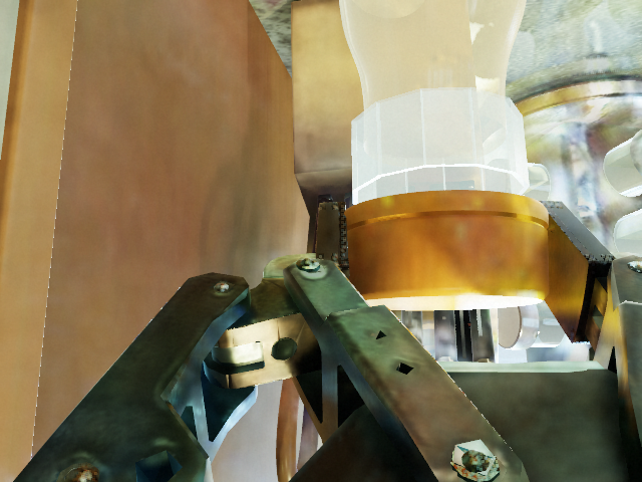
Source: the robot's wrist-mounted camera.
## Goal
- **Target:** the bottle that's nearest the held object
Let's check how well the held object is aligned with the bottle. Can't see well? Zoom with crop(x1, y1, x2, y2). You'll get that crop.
crop(280, 90, 620, 430)
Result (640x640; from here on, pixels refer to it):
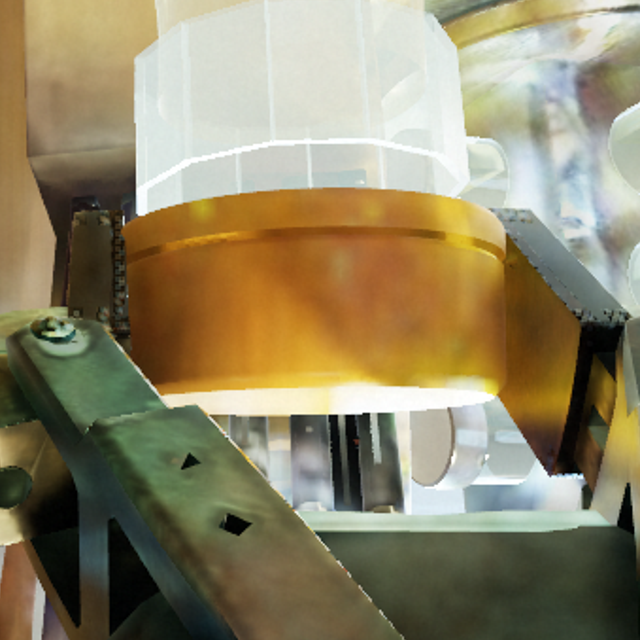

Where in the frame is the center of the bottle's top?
[296, 199]

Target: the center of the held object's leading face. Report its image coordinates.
[301, 236]

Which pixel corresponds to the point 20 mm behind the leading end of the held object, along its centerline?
[305, 376]

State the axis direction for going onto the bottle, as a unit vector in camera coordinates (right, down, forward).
[-0.01, -0.97, 0.25]

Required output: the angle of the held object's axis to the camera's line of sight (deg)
76.8°

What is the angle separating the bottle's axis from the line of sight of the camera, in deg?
71.8°

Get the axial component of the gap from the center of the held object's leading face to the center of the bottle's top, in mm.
6.6 mm

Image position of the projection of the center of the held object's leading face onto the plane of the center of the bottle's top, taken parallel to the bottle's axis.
[298, 192]

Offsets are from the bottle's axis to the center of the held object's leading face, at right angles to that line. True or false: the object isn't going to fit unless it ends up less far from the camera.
False

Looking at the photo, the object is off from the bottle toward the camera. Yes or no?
Yes

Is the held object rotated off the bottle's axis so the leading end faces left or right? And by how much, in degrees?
Right, 1.9°

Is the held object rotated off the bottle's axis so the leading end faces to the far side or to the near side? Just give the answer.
Near side

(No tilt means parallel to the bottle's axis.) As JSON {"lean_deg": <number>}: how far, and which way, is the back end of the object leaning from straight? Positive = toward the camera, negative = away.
{"lean_deg": -3.2}
